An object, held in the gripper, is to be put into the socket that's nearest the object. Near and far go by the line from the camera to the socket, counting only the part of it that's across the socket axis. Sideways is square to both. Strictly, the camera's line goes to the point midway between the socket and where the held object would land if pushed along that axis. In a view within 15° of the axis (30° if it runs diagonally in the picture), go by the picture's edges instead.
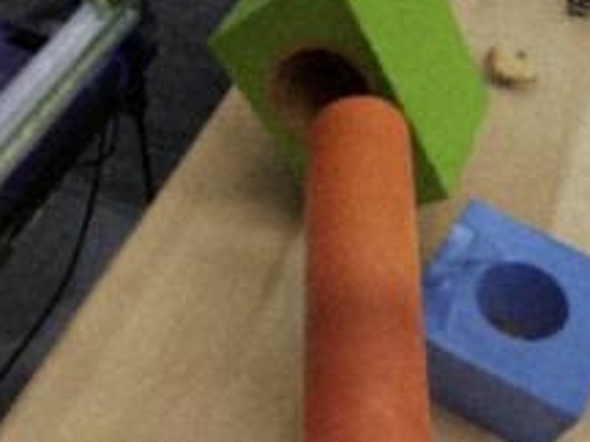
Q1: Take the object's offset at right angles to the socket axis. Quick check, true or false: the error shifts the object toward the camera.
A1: True
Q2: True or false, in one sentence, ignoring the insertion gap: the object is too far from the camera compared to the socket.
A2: False, it is not too far from the camera.
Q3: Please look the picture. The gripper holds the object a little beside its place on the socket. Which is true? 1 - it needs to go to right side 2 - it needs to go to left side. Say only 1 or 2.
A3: 2
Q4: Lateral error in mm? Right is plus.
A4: 17.2 mm
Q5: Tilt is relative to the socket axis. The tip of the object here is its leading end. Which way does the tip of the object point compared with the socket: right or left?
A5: Left
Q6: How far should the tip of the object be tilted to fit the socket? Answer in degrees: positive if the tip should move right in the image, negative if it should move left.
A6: +21.1°
